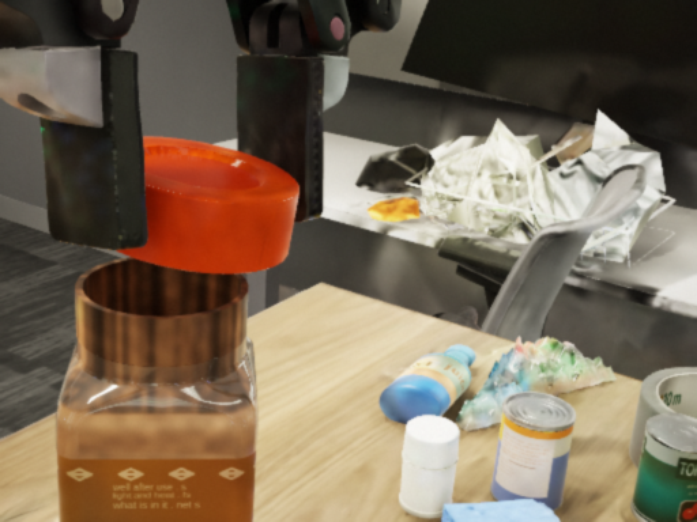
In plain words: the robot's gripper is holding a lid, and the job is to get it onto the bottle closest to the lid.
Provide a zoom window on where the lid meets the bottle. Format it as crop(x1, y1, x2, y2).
crop(0, 70, 380, 450)
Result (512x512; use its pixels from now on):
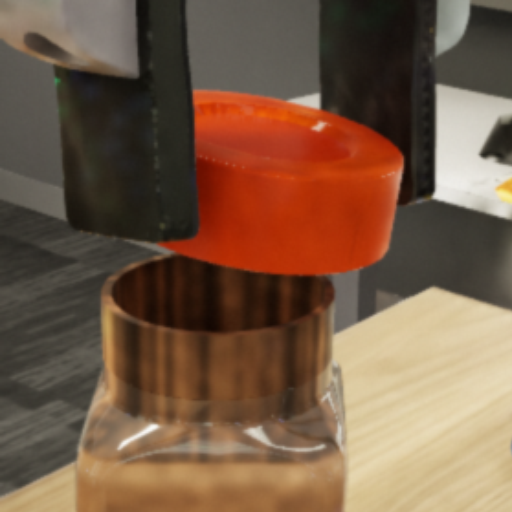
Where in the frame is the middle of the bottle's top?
[219, 289]
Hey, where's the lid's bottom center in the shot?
[251, 220]
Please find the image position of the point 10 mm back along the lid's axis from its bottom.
[261, 161]
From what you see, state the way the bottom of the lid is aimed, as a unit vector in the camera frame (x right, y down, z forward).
[-0.22, 0.92, 0.33]
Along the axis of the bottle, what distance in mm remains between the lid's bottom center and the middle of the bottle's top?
12.2 mm
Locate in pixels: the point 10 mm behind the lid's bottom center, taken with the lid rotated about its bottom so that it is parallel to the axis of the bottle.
[252, 160]
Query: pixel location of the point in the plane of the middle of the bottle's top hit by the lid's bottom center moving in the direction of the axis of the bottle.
[251, 290]
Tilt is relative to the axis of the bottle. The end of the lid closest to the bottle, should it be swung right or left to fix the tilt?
It should be swung right.
